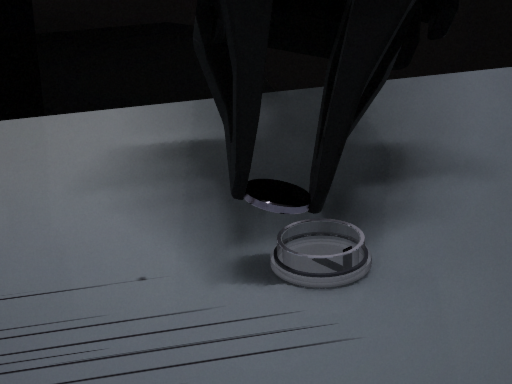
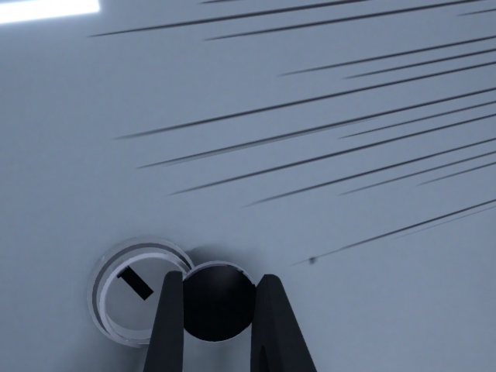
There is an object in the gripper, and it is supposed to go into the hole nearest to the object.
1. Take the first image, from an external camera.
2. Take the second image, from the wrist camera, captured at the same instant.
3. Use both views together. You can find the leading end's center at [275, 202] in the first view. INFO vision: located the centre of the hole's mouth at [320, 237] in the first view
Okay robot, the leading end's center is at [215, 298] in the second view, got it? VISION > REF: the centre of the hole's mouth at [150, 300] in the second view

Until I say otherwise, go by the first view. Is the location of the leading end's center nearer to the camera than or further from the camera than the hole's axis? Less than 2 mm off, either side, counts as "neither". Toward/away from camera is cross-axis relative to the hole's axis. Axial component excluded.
nearer
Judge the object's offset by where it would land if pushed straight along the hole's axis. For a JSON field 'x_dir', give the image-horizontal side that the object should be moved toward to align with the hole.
right
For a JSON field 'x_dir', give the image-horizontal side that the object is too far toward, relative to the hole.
left
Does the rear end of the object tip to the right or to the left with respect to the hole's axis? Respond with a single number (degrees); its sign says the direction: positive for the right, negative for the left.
+12.0
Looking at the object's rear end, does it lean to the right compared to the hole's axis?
yes
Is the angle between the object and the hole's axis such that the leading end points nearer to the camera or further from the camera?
nearer
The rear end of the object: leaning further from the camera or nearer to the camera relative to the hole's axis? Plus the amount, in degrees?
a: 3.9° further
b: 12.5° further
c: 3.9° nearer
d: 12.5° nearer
a
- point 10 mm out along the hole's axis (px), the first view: [320, 205]
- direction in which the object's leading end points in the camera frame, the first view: [-0.18, 0.92, 0.34]
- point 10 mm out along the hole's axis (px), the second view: [159, 315]
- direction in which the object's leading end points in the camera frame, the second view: [-0.17, -0.21, 0.96]
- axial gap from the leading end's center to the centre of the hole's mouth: 13.6 mm
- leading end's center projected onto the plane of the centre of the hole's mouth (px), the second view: [198, 280]
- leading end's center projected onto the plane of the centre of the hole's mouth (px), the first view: [276, 245]
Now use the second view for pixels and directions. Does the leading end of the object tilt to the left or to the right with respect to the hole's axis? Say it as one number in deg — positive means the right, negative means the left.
+12.3
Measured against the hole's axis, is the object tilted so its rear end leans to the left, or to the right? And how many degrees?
left, 12.3°
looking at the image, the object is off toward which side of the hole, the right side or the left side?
the right side
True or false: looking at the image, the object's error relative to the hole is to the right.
True
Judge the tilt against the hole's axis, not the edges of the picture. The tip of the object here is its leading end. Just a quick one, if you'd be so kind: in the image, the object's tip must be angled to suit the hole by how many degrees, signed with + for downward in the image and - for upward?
+2.7°
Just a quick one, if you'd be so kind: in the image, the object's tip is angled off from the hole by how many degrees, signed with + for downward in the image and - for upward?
-2.7°
